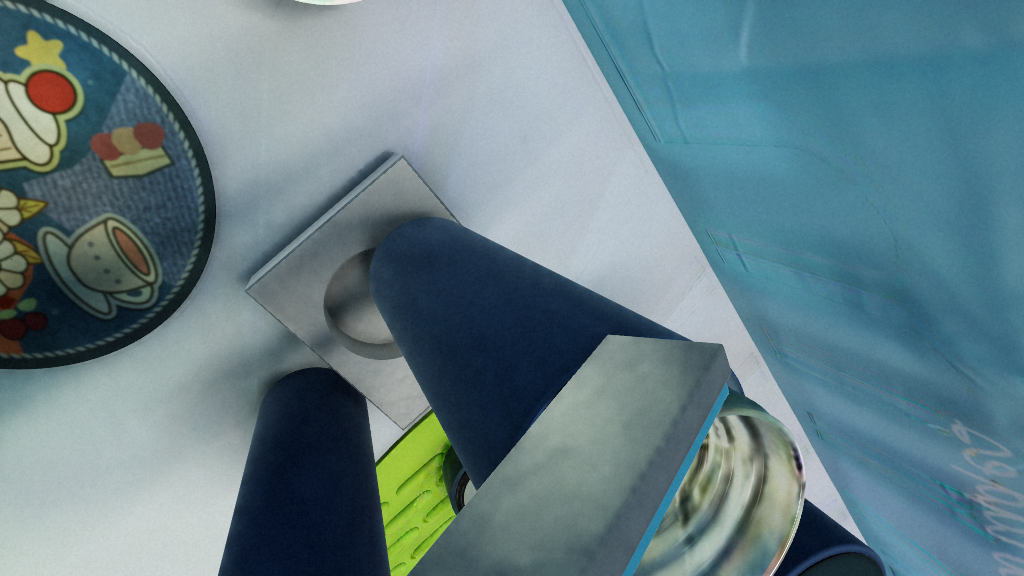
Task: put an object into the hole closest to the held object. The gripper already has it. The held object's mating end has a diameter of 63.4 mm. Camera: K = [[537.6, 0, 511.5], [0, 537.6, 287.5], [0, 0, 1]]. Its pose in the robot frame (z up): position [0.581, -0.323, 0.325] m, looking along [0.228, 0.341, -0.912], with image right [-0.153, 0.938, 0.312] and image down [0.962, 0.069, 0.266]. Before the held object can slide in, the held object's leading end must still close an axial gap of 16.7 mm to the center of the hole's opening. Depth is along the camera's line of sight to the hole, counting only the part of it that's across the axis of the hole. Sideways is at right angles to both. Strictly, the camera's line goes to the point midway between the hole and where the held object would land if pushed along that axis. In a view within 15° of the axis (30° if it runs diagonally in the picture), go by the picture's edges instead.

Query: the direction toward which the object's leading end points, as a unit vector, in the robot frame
[0.02, -0.07, -1.00]

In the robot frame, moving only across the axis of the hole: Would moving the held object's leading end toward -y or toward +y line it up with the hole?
-y

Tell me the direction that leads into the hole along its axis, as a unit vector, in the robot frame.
[0.00, 0.00, -1.00]

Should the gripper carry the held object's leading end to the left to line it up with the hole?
Yes

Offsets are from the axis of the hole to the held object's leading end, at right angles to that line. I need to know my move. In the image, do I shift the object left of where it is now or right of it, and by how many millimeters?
Left of it, 27.7 mm

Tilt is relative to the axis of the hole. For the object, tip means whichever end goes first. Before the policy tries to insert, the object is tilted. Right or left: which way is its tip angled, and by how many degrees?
Left, 4 degrees

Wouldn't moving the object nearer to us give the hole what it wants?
No

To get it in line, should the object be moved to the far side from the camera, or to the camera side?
To the far side from the camera, 9.8 mm.

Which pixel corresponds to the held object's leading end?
[429, 275]

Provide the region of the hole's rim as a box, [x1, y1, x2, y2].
[323, 246, 444, 359]

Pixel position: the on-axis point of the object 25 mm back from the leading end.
[441, 287]

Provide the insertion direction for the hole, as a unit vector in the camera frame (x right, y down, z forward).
[-0.31, -0.27, 0.91]

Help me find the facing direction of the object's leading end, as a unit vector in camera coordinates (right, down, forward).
[-0.38, -0.25, 0.89]

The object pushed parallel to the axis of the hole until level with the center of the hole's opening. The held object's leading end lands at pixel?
[424, 268]
